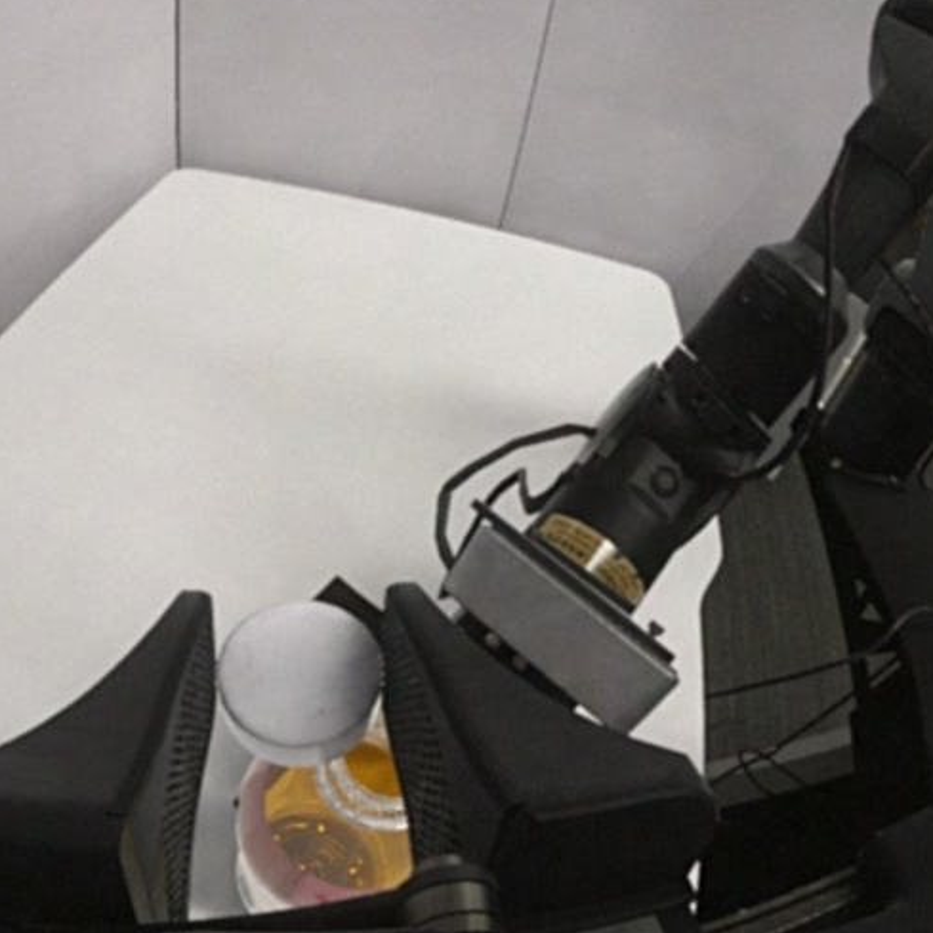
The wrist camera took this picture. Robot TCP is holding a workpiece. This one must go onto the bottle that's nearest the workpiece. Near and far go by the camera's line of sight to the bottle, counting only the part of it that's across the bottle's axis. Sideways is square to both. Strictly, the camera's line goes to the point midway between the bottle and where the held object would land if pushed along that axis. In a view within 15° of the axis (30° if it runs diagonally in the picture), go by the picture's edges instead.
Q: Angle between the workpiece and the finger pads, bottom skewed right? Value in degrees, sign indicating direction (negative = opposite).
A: 1
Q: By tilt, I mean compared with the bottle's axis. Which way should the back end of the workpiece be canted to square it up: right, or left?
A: It should be canted right.
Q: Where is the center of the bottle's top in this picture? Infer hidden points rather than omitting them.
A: x=393, y=748
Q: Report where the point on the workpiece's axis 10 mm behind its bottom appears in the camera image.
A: x=299, y=673
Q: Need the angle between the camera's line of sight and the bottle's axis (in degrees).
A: 21°
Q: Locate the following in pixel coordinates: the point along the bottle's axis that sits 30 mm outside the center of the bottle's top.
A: x=427, y=694
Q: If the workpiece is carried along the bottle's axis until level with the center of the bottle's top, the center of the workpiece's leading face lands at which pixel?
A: x=296, y=715
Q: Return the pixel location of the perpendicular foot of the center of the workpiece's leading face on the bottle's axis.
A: x=405, y=730
